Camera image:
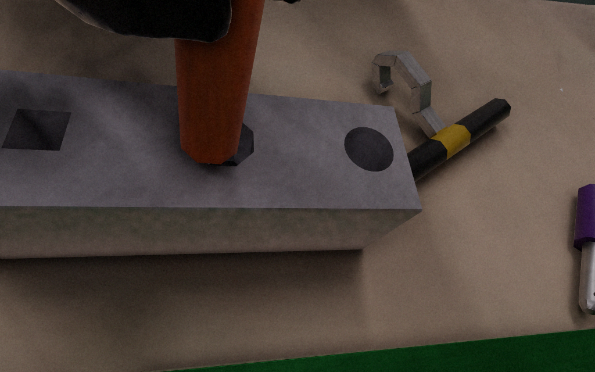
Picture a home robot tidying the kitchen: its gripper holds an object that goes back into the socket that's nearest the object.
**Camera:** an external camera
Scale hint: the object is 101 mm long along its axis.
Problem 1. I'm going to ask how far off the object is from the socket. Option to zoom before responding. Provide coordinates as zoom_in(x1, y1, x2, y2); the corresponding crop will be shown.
zoom_in(100, 20, 310, 230)
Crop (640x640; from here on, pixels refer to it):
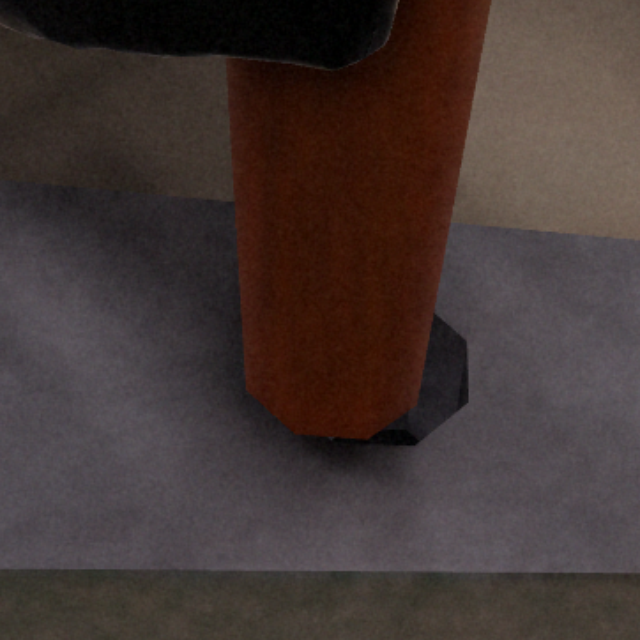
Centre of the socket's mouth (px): (376, 366)
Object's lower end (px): (335, 373)
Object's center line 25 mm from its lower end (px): (349, 150)
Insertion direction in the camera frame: [-0.22, 0.44, 0.87]
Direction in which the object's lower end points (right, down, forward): [-0.27, 0.52, 0.81]
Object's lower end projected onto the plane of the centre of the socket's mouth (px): (336, 389)
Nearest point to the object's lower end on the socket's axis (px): (377, 349)
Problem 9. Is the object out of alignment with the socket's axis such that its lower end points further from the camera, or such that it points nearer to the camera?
Nearer
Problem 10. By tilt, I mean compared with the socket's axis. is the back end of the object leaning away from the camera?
yes
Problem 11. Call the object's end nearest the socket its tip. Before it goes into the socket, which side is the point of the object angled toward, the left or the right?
It's angled toward the left.
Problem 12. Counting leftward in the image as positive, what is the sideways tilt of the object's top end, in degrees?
-4°
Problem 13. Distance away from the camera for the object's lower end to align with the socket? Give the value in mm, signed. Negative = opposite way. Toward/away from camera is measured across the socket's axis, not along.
2.8
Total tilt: 6 degrees
